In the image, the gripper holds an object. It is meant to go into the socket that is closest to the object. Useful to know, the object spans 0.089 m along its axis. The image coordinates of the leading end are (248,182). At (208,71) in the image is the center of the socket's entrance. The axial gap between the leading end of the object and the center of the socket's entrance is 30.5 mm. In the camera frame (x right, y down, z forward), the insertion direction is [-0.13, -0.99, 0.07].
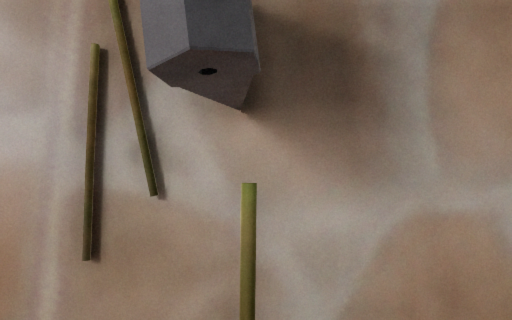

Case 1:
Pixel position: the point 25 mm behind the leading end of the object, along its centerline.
(247,287)

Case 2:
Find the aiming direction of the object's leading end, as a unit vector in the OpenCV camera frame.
[0.01, -1.00, 0.08]

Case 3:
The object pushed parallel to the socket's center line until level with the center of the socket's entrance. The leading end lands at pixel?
(233,61)

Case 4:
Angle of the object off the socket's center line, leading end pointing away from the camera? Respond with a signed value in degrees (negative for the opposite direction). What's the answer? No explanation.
0.1

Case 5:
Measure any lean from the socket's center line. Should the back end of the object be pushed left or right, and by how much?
Right, 8.1°

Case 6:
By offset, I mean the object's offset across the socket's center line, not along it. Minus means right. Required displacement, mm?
7 mm

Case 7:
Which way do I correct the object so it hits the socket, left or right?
left

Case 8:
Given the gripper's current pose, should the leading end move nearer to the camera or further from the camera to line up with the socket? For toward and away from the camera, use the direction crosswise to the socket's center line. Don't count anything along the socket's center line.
Further
